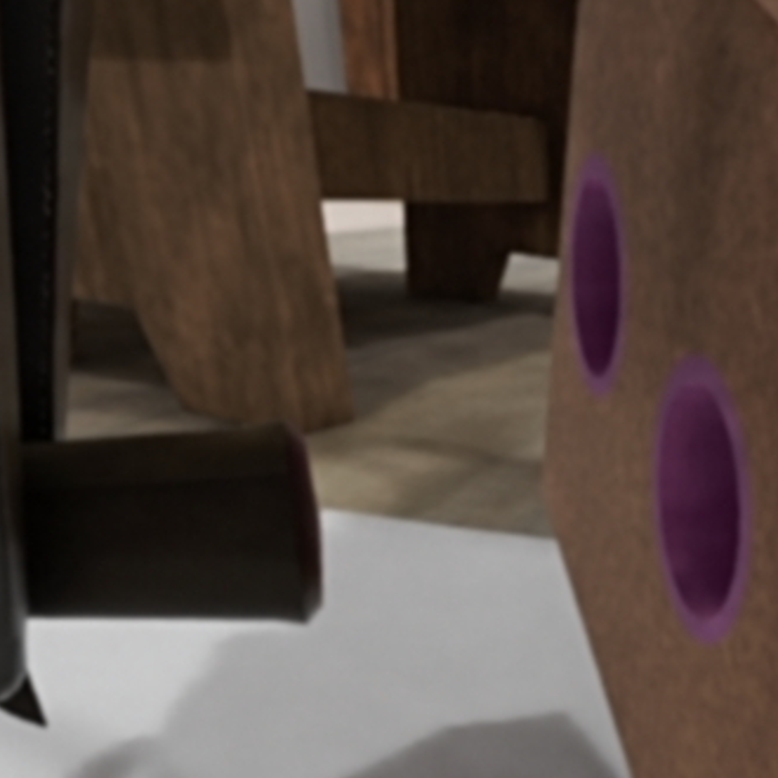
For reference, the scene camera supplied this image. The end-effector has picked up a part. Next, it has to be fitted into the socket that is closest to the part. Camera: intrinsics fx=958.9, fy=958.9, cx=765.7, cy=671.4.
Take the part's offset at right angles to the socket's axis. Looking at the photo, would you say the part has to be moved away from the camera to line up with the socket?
No

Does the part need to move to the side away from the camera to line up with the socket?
No
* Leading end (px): (321, 523)
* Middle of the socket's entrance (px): (695, 503)
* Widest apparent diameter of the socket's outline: 240 px
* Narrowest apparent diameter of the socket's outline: 80 px
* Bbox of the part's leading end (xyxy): [310, 426, 332, 616]
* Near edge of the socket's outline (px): (739, 501)
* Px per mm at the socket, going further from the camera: 3.3
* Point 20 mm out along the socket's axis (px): (494, 512)
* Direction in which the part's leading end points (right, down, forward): [0.91, -0.10, 0.40]
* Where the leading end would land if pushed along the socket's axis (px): (681, 506)
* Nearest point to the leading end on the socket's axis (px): (320, 520)
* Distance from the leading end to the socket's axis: 0.45 cm
